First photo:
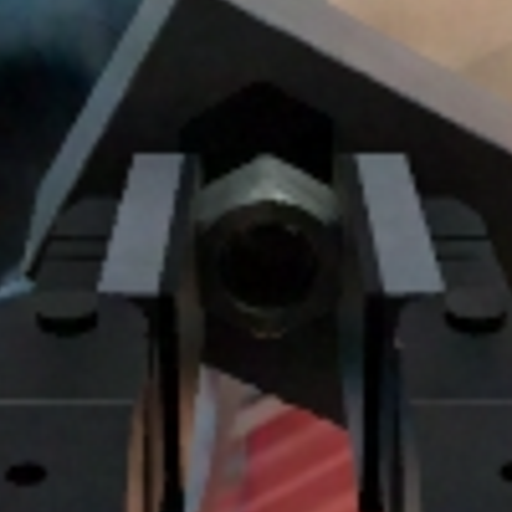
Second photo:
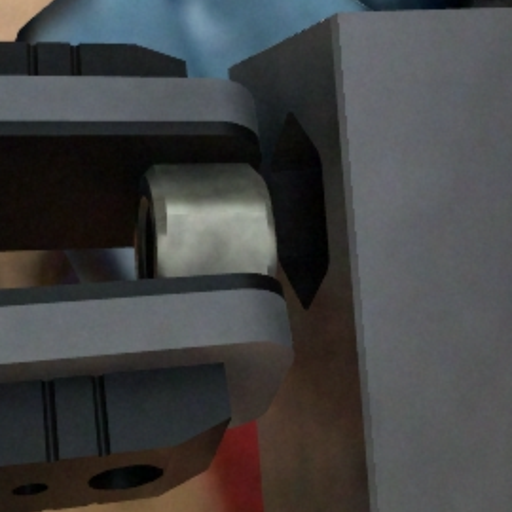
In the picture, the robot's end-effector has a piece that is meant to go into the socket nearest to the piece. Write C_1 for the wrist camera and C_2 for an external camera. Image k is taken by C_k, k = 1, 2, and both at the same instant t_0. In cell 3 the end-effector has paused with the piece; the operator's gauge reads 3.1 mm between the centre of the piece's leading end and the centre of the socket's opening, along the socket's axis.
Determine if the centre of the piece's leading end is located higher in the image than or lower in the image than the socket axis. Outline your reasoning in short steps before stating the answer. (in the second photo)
Leading end at [257, 246], socket at [297, 210]
Gap along the axis ≈ 3.1 mm
Pushed straight in, it lands at [287, 243]
Its miss has a component of 31.6 px down in the image
Scale that way ≈ 10.21 px/mm
Offset = 31.6 / 10.21 = 3.1 mm
So: Lower
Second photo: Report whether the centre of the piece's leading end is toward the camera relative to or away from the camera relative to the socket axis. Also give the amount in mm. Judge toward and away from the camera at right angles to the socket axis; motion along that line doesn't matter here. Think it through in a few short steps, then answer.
The second photo: leading end at [257, 246], socket at [297, 210]
The first photo: leading end at [266, 226], socket at [259, 168]
Let g be the gap along the axis, d the offset away from the second photo's camera, and s the offset downward in the second photo
s ≈ 3.1 mm
In the second photo it looks 4.3 mm out along the axis: 0.96 g + 0.28 d = 4.3
In the first photo it looks 6.3 mm out along the axis: 0.36 g + 0.76 d + 0.55 s = 6.3
Solving: g = 3.2 mm, d = 4.6 mm
So: 4.6 mm away
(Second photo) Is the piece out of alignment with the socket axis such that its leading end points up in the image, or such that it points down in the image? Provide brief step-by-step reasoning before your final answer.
Leading end at [257, 246]
10 mm back along its center line: [155, 251]
If it were straight, that would be at [156, 256]
The difference has a component of 5.7 px up in the image
At about 10.44 px/mm, that's 5.7 / 10.44 = 0.5 mm
Its rear end leans asin(0.5 / 10) = 3° that way, so its leading end points down in the image
So: Down
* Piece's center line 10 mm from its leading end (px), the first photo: [267, 263]
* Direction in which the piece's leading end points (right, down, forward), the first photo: [-0.03, -0.26, 0.96]
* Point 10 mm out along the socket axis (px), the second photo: [195, 220]
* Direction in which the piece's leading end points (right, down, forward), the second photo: [0.94, -0.02, 0.34]
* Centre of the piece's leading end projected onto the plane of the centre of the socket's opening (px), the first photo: [264, 215]
